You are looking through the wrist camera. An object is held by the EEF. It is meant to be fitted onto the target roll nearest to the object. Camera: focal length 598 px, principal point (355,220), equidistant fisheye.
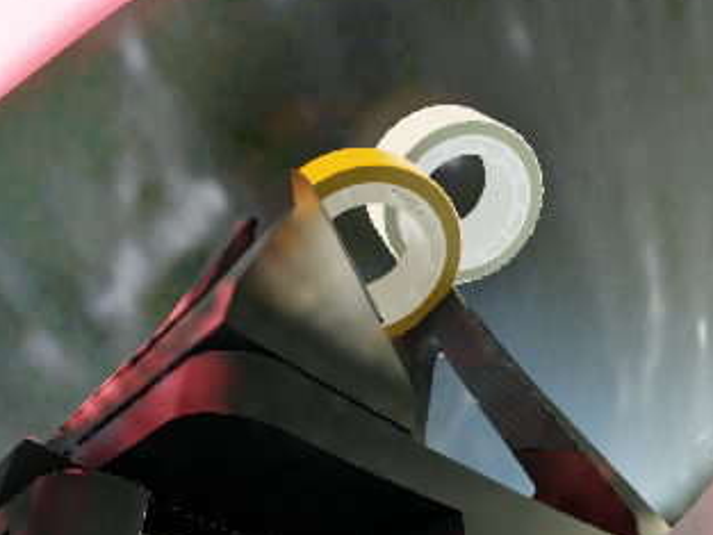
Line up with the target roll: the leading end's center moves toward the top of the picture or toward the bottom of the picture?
up

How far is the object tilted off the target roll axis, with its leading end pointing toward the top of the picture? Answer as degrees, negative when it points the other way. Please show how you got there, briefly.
Leading end at (356,237)
10 mm back along its center line: (366,256)
If it were straight, that would be at (366,256)
The difference has a component of 0.3 px toward the bottom of the picture
At about 4.25 px/mm, that's 0.3 / 4.25 = 0.1 mm
Its rear end leans asin(0.1 / 10) = 1° that way, so its leading end points toward the top of the picture
=> +1

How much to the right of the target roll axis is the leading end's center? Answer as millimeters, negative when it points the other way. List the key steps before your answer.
Leading end at (356,237), target roll at (466,205)
Gap along the axis ≈ 1.0 mm
Pushed straight on, it lands at (355,236)
Its miss has a component of 111.6 px left
Scale that way ≈ 4.11 px/mm
Offset = 111.6 / 4.11 = 27.2 mm
=> -27.2
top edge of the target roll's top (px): (472,118)
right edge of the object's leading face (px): (443,229)
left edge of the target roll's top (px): (380,212)
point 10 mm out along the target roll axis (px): (483,220)
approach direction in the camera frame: [-0.21, -0.36, 0.91]
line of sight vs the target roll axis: 31°
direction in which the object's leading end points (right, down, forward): [-0.22, -0.37, 0.90]
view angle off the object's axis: 27°
